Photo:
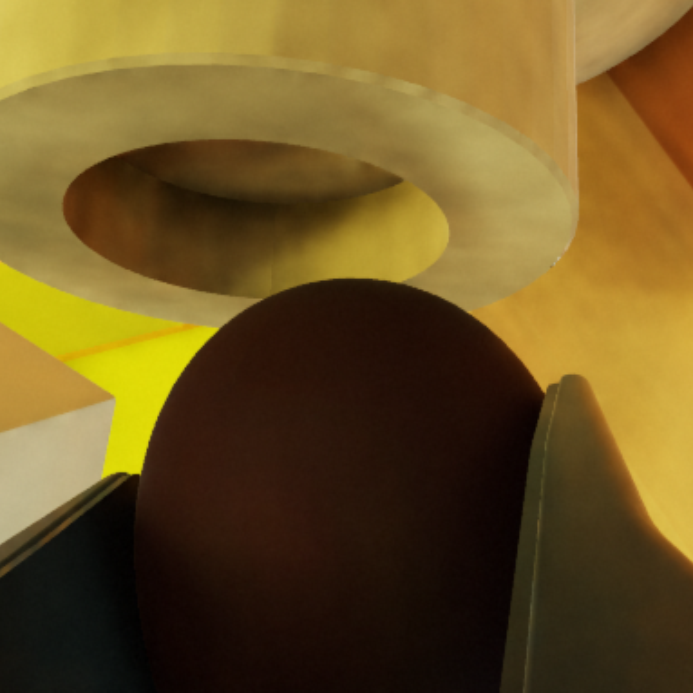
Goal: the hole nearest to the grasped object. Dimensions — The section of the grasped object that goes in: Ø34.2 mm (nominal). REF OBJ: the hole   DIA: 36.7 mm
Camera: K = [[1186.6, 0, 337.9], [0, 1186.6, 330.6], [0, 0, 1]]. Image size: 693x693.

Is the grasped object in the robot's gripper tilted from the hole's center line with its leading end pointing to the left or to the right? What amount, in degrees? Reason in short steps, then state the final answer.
Leading end at (325, 282)
30 mm back along its center line: (374, 620)
If it were straight, that would be at (306, 625)
The difference has a component of 71.8 px to the right
At about 11.87 px/mm, that's 71.8 / 11.87 = 6.0 mm
Its rear end leans asin(6.0 / 30) = 12° that way, so its leading end points to the left
Answer: 12 degrees left
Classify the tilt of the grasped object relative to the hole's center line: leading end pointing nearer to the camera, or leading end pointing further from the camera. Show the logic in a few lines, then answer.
If it were straight, the grasped object would be seen about 69° from end-on
It's seen about 81° from end-on
Its rear end leans 81 - 69 = 12° further from the camera, so its leading end points nearer to the camera
Answer: Nearer
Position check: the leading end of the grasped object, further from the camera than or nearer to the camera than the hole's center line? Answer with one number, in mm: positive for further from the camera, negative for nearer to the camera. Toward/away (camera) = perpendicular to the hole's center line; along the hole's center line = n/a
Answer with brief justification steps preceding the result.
Leading end at (325, 282), hole at (257, 231)
Gap along the axis ≈ 7.0 mm
Pushed straight in, it lands at (329, 210)
Its miss has a component of 26.0 px nearer to the camera
Scale that way ≈ 4.4 px/mm
Offset = 26.0 / 4.4 = 5.9 mm
Answer: -5.9
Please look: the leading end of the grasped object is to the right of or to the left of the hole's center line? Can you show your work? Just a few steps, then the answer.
Leading end at (325, 282), hole at (257, 231)
Gap along the axis ≈ 7.0 mm
Pushed straight in, it lands at (329, 210)
Its miss has a component of 70.4 px to the right
Scale that way ≈ 10.67 px/mm
Offset = 70.4 / 10.67 = 6.6 mm
Answer: Right
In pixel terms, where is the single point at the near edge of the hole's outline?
(257, 140)
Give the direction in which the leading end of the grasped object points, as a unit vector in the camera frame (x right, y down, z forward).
[-0.14, -0.98, 0.11]
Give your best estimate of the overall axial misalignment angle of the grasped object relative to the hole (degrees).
17
